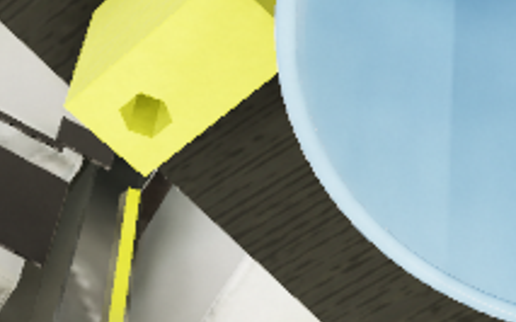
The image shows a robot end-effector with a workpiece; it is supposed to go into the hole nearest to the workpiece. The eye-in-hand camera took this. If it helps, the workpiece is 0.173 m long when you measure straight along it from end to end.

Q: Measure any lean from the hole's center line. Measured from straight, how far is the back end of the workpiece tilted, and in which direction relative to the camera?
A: 8°, toward the camera
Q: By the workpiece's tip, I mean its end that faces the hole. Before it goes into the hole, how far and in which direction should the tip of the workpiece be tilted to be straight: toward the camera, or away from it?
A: 8° toward the camera
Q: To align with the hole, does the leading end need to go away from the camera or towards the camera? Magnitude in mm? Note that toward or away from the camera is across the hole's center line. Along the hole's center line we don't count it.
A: 9 mm towards
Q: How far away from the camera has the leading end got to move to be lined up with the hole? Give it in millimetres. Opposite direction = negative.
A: -9
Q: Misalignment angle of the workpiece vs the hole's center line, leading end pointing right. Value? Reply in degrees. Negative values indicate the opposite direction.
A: -1
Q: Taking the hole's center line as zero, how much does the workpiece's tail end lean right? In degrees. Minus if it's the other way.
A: +1
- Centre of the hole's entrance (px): (145, 115)
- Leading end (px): (132, 196)
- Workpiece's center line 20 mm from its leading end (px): (121, 249)
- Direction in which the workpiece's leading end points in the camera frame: [0.09, -0.33, 0.94]
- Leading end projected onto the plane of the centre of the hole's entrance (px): (142, 150)
